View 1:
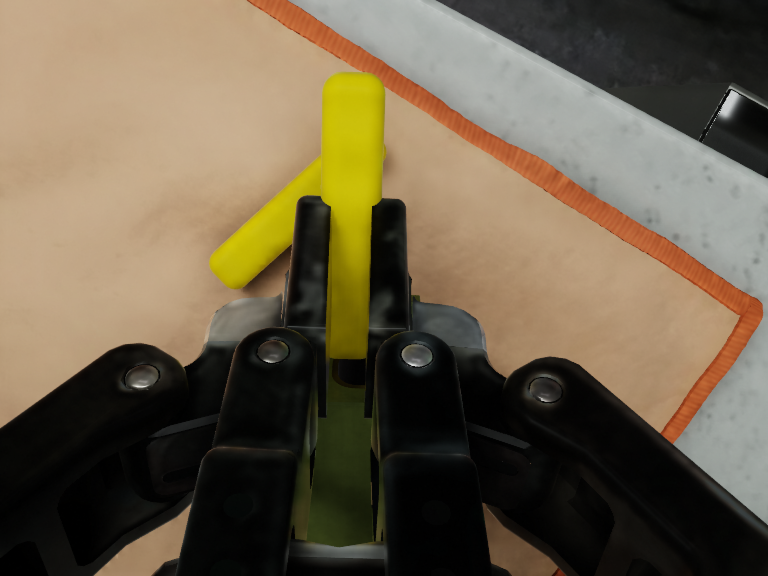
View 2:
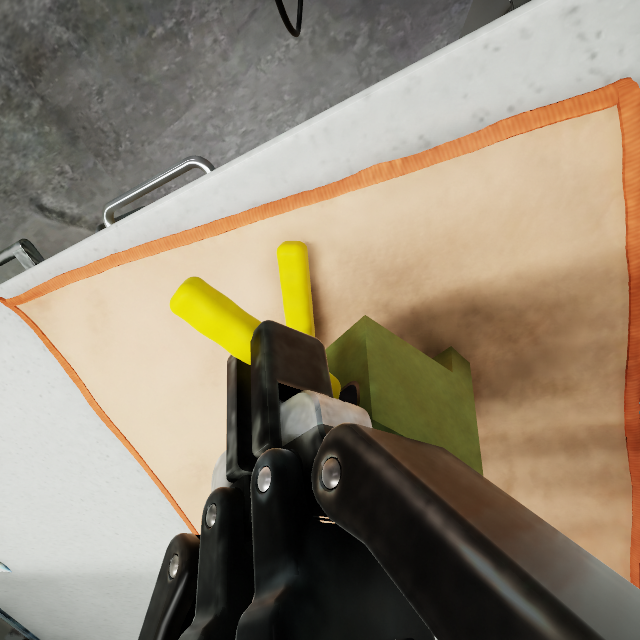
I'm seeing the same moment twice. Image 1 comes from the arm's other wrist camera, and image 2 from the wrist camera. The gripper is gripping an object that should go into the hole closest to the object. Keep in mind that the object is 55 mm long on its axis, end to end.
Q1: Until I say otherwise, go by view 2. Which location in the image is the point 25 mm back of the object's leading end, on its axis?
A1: [266, 353]
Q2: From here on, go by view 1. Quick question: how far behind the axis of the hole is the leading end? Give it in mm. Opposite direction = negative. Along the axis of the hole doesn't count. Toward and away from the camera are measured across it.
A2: 4.1
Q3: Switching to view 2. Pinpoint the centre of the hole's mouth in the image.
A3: [343, 405]
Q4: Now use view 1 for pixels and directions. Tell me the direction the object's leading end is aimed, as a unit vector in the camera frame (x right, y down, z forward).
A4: [-0.04, 0.95, 0.32]
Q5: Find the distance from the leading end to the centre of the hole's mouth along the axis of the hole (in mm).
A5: 0.4
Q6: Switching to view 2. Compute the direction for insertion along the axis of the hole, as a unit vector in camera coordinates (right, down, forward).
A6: [0.79, 0.48, 0.39]
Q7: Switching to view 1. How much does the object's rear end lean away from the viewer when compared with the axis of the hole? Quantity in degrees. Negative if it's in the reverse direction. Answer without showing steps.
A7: 10.3
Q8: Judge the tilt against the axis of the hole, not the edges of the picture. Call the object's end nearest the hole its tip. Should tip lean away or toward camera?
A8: away
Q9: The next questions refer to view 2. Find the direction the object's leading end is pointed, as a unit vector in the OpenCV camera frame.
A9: [0.77, 0.59, 0.24]
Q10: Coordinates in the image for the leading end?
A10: [332, 400]
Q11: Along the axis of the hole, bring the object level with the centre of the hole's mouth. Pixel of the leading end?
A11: [333, 400]
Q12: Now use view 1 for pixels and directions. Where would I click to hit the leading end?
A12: [347, 355]
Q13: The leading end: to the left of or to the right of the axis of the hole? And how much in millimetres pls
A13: 4.3 mm left
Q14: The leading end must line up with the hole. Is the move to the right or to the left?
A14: Right
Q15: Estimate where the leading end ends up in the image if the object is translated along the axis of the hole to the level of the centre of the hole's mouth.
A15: [347, 356]
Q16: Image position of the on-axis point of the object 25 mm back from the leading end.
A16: [350, 234]
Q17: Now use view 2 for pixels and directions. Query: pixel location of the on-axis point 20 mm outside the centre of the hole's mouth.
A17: [286, 375]
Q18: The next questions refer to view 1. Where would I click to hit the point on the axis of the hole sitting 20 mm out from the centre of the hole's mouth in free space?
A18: [372, 279]
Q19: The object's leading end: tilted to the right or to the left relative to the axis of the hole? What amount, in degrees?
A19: 0.1° right
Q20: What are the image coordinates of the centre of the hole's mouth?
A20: [368, 368]
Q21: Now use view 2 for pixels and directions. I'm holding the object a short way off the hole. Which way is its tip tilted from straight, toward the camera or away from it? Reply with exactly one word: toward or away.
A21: toward
